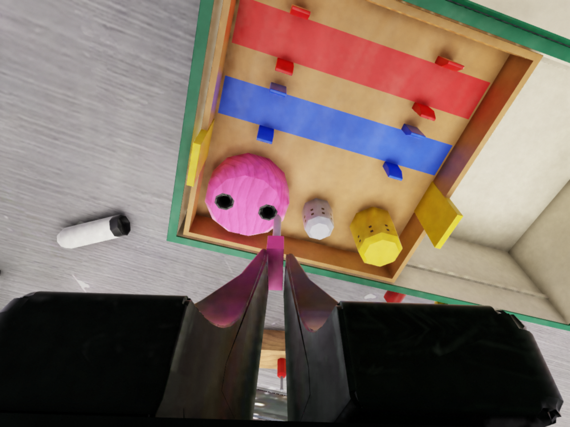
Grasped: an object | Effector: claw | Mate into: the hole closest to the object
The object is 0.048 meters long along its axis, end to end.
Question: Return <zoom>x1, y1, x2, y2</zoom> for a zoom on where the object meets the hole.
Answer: <zoom>220, 170, 320, 270</zoom>
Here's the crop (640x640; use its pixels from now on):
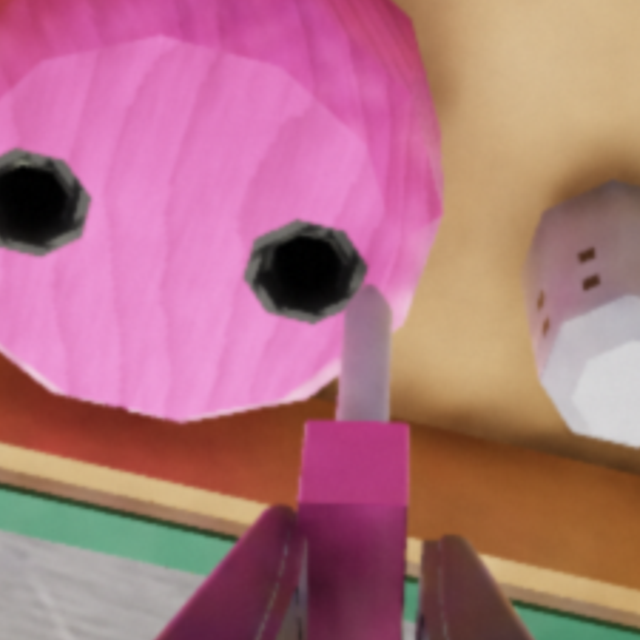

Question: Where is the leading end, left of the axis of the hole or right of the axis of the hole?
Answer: right

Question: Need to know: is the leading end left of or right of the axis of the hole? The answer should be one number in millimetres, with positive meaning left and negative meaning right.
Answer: -6

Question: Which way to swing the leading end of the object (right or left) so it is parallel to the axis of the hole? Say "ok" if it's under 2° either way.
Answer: ok

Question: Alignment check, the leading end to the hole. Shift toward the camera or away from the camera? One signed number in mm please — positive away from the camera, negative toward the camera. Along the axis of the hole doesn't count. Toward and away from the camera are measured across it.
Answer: 0

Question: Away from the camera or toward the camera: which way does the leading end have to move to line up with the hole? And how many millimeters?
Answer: 0 mm

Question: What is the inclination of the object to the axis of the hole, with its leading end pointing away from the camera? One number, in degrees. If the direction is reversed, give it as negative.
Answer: 5

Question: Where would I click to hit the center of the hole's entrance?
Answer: [305, 272]

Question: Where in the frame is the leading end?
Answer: [369, 291]

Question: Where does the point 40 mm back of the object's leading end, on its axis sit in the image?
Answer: [353, 570]

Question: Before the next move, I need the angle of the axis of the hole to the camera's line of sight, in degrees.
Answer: 33°

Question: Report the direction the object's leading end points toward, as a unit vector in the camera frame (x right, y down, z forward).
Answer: [0.01, -0.47, 0.88]

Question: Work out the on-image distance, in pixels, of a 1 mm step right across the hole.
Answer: 11.7

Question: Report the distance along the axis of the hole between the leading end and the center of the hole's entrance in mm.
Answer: 2 mm

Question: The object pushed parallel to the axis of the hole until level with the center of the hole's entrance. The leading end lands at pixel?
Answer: [370, 279]

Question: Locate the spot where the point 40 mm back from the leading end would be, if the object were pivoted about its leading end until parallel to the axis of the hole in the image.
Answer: [360, 611]
